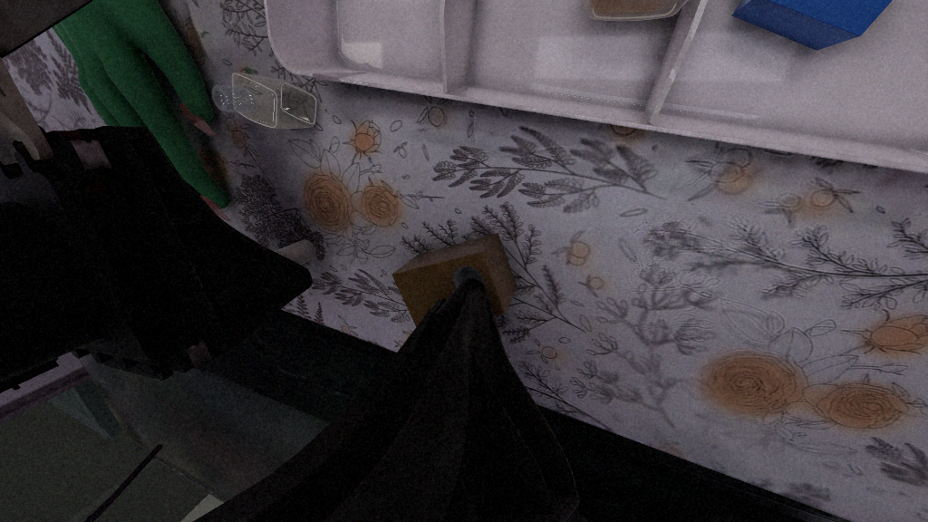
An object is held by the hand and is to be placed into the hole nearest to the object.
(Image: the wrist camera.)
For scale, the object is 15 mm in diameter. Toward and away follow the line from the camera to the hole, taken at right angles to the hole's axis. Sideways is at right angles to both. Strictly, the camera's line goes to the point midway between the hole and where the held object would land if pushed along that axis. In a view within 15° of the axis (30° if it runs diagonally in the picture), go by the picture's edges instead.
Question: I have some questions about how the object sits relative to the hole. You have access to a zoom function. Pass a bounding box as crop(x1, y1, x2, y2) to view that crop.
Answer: crop(400, 240, 520, 360)
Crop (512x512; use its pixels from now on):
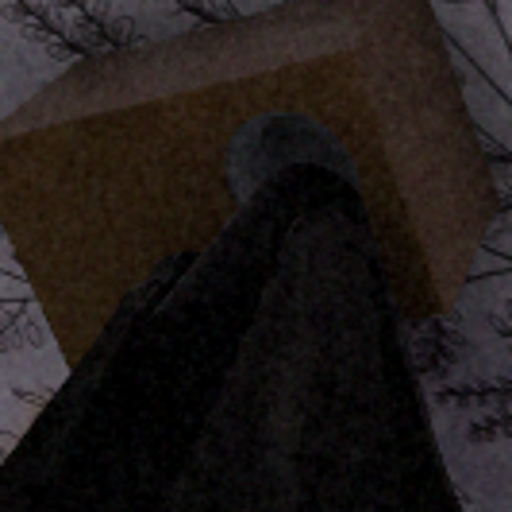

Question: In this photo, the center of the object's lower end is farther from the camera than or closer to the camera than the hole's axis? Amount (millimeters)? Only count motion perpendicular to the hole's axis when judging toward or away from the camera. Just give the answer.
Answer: farther, 2.9 mm

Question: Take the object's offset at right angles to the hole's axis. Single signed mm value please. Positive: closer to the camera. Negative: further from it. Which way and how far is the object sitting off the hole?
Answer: -2.9

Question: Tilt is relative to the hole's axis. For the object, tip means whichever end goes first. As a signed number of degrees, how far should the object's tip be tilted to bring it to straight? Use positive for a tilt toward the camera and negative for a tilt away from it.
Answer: +6°

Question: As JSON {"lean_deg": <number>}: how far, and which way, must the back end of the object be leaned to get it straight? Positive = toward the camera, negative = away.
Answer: {"lean_deg": -6}
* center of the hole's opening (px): x=290, y=177
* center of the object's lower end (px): x=309, y=222
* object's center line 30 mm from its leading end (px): x=225, y=345
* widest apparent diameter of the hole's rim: 133 px
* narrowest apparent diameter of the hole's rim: 110 px
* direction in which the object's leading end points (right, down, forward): [0.30, -0.31, 0.90]

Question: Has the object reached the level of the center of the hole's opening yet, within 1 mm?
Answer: yes
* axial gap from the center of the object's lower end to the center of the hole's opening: 0.9 mm
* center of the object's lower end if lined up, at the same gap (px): x=288, y=180
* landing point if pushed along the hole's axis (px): x=311, y=218
